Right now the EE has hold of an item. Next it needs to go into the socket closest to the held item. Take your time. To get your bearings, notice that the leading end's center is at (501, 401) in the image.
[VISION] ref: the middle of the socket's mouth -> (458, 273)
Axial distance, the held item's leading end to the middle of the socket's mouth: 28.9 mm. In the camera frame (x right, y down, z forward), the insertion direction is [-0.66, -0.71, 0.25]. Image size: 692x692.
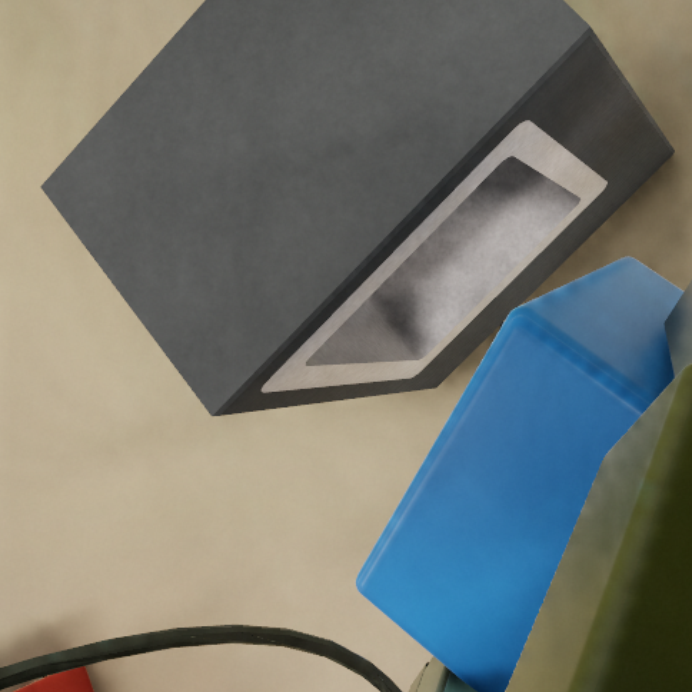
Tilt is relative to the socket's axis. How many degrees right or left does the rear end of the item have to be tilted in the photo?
12° left.

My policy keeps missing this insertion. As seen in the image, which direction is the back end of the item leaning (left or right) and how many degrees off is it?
Right, 12 degrees

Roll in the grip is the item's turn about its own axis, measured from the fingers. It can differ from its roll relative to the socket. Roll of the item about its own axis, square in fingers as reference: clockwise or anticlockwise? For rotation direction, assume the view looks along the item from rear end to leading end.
Anticlockwise

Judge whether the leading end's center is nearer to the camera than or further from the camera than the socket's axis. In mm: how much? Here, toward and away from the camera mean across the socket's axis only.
Nearer, 27.5 mm

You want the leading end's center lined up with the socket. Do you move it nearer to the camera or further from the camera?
Further

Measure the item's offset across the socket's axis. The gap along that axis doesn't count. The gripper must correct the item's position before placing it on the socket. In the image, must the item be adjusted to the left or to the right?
To the right

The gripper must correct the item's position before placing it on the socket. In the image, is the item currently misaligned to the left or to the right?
To the left

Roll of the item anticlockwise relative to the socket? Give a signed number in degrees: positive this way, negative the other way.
+14

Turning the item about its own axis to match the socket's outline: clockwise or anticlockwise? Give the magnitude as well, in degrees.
Clockwise, 14°

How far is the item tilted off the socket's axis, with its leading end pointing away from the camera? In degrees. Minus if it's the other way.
+1

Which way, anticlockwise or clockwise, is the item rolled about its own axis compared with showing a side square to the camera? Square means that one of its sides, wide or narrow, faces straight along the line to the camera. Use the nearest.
Anticlockwise
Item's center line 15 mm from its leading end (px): (579, 461)
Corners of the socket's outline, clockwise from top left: (510, 153), (583, 199), (421, 360), (301, 366)
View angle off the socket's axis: 72°
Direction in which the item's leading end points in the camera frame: [-0.80, -0.56, 0.24]
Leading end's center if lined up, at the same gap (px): (557, 385)
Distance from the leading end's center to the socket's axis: 28.9 mm
